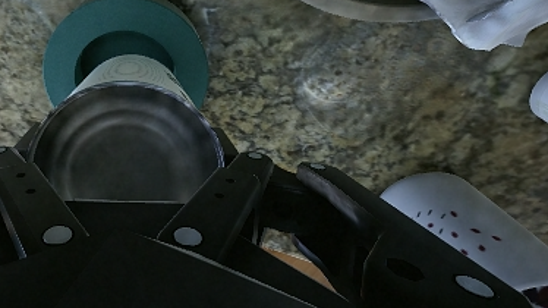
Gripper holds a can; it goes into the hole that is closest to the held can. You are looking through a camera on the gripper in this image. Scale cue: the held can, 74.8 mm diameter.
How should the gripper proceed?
Tilt the can's back end 15.7° to the far side, pivoting on its leading end. Shift the can 7.2 mm left and 9.9 mm to the near side. Then slide it straight in.
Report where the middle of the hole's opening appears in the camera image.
[125, 79]
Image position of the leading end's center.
[131, 105]
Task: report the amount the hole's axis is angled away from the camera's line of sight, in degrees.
25.8
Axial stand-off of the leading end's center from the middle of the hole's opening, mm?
Unclear at this size: probably 14 to 39 mm. A closer look would help.
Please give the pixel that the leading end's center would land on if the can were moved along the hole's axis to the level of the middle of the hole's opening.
[132, 92]
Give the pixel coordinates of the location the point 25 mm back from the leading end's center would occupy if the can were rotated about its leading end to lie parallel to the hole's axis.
[129, 125]
